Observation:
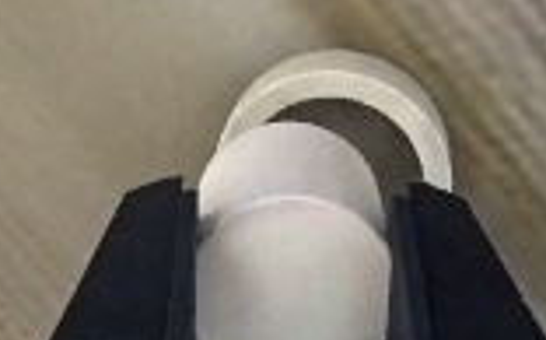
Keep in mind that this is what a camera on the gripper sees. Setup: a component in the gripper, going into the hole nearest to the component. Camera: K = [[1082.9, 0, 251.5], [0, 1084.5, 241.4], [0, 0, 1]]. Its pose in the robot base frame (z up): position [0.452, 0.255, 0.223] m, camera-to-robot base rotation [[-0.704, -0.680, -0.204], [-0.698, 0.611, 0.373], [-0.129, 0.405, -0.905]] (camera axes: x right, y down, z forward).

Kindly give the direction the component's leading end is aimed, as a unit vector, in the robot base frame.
[0.09, 0.08, -0.99]
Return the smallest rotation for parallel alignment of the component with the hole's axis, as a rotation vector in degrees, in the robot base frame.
[-5, 5, 0]
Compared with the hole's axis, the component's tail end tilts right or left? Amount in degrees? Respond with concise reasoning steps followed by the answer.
Leading end at [287, 208]
30 mm back along its center line: [291, 294]
If it were straight, that would be at [265, 292]
The difference has a component of 26.1 px right
At about 7.43 px/mm, that's 26.1 / 7.43 = 3.5 mm
Its tail end leans asin(3.5 / 30) = 7° that way, so its leading end points left
Final answer: Right, 7 degrees
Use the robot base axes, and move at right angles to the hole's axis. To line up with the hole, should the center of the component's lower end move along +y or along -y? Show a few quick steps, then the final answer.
Move right ≈ 6.2 mm, along [-0.82, -0.57, 0.00]
Move farther from the camera ≈ 1.6 mm, along [-0.57, 0.82, 0.00]
y: 6.2 × -0.57 + 1.6 × 0.82 = -2.2 mm
Final answer: -y
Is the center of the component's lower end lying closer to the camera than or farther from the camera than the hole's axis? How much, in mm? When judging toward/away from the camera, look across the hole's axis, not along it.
Closer, 1.6 mm
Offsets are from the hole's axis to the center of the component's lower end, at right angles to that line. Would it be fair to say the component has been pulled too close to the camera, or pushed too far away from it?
pulled
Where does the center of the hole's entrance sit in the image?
[330, 188]
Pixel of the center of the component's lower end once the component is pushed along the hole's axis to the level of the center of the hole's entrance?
[296, 172]
